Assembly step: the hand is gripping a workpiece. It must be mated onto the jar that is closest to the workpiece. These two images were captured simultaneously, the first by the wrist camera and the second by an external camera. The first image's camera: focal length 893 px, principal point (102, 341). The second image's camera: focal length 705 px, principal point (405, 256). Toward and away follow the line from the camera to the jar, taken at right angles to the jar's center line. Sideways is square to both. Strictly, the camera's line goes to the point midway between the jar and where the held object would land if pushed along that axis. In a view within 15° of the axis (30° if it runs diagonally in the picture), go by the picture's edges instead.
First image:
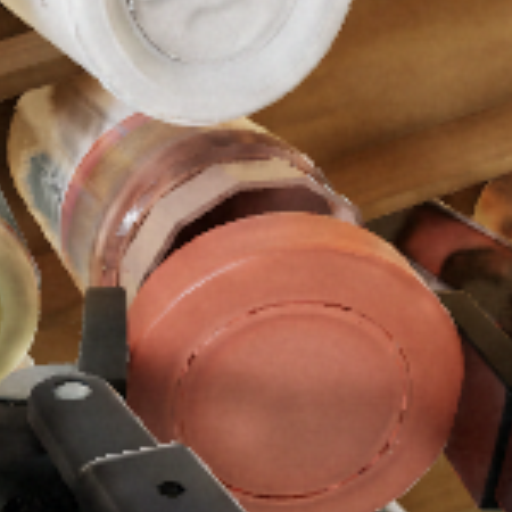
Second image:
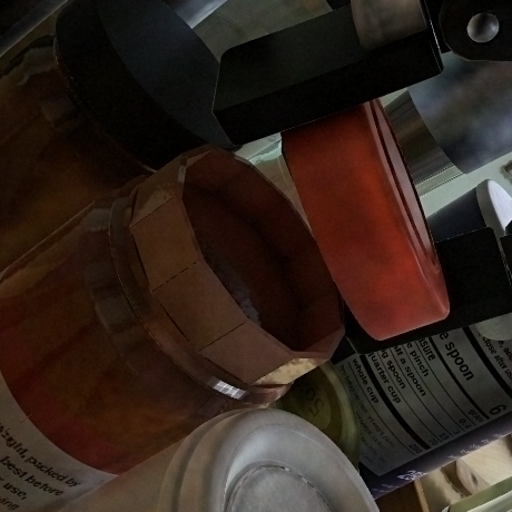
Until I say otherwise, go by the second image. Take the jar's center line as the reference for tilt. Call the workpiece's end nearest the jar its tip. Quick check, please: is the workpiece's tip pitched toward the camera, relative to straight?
Yes
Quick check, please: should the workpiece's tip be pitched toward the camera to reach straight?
No
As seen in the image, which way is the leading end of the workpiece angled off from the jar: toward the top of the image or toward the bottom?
top
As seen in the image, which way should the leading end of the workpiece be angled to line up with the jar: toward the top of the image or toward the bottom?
bottom
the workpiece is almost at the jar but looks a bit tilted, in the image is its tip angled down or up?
its tip is angled up.
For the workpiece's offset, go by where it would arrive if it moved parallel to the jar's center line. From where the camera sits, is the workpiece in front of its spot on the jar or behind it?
behind
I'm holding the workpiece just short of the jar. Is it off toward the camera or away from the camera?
It's off away from the camera.
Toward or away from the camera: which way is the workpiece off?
Away from the camera
